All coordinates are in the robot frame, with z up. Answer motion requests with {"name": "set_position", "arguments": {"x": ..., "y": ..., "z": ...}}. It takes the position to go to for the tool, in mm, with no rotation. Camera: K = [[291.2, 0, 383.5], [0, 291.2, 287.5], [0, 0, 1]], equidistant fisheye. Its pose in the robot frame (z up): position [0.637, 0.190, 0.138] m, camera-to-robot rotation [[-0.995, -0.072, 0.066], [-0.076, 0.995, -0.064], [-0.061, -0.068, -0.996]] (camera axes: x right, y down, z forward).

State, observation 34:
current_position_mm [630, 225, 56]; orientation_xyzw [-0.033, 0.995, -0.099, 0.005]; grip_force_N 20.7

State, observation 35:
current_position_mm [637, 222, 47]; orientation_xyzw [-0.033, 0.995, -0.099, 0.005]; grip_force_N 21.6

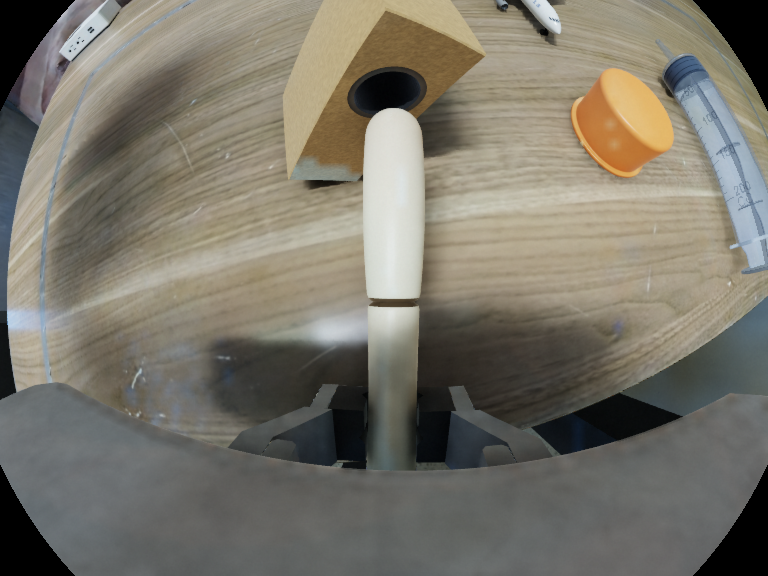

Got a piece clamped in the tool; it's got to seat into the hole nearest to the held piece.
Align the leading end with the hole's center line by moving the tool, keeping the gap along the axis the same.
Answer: {"name": "set_position", "arguments": {"x": 637, "y": 222, "z": 47}}
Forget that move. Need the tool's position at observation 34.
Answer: [630, 225, 56]
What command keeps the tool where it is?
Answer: {"name": "set_position", "arguments": {"x": 637, "y": 222, "z": 47}}
